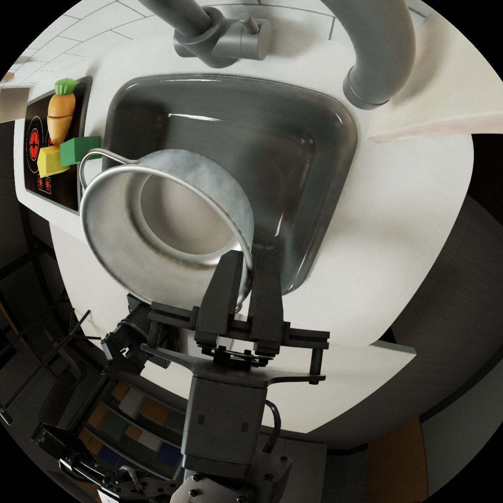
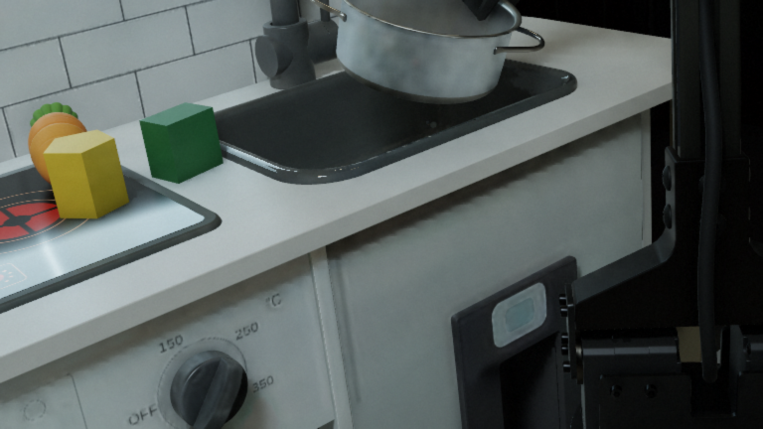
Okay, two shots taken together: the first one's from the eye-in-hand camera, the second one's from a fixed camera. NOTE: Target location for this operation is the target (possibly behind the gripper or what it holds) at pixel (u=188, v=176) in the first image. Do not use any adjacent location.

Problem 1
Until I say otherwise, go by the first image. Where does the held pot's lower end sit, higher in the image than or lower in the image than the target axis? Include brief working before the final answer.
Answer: Leading end at (185, 215), target at (188, 176)
Gap along the axis ≈ 19.7 mm
Pushed straight in, it lands at (196, 208)
Its miss has a component of 33.2 px toward the bottom of the picture
Scale that way ≈ 1.16 px/mm
Offset = 33.2 / 1.16 = 28.6 mm
So: Lower
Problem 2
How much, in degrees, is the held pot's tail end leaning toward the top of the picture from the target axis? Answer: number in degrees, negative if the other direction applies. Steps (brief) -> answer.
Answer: Leading end at (185, 215)
50 mm back along its center line: (155, 259)
If it were straight, that would be at (143, 239)
The difference has a component of 24.2 px toward the bottom of the picture
At about 1.63 px/mm, that's 24.2 / 1.63 = 14.8 mm
Its tail end leans asin(14.8 / 50) = 17° that way, so its leading end points toward the top of the picture
So: -17
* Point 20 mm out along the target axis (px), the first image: (175, 179)
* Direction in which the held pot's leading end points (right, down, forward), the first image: [0.14, -0.67, 0.73]
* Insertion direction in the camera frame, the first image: [0.23, -0.42, 0.88]
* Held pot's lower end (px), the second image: (415, 74)
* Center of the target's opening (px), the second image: (380, 100)
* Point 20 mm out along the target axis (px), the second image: (377, 73)
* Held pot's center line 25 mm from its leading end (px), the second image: (422, 39)
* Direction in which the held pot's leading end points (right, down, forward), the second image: [-0.16, 0.85, 0.50]
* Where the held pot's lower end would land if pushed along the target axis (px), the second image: (418, 102)
